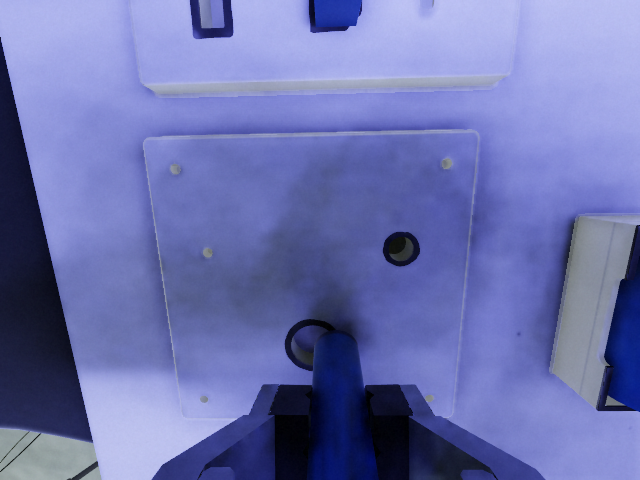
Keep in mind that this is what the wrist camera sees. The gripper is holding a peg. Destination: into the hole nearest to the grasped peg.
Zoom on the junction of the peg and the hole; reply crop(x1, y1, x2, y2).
crop(230, 230, 480, 480)
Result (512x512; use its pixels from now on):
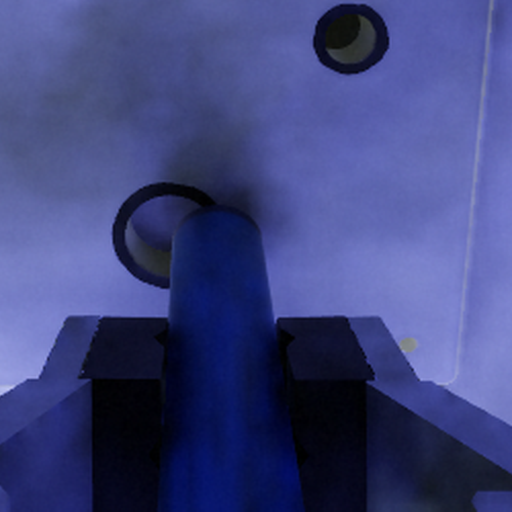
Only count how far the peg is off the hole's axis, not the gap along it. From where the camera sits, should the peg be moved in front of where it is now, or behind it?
behind
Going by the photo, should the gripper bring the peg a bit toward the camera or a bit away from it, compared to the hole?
A bit away from the camera, 1 mm.
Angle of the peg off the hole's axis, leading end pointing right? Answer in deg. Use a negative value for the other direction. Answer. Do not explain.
0
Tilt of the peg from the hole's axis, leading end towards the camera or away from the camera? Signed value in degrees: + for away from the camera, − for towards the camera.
-7
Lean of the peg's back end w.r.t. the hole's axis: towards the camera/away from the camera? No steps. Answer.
away
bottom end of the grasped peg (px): [217, 240]
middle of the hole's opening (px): [170, 237]
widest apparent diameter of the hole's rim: 92 px
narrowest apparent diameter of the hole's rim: 82 px
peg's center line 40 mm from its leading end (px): [227, 481]
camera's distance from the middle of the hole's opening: 11.5 cm
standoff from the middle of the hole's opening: 3 mm
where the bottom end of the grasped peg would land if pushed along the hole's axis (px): [216, 231]
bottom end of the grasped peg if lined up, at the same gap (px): [170, 246]
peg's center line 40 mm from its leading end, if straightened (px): [231, 447]
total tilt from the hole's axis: 7 degrees
